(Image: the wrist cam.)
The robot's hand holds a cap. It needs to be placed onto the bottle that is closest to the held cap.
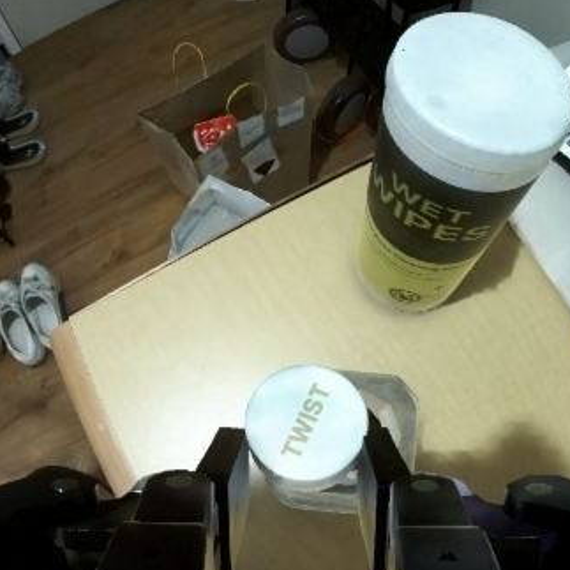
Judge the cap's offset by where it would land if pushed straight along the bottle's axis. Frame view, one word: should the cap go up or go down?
up

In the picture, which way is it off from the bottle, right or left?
left

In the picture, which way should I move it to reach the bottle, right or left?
right

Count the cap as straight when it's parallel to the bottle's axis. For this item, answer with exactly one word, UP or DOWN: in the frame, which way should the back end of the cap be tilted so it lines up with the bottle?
DOWN

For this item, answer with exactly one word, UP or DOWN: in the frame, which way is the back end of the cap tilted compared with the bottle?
UP

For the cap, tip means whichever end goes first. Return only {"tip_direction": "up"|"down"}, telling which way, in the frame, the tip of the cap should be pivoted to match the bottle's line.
{"tip_direction": "up"}
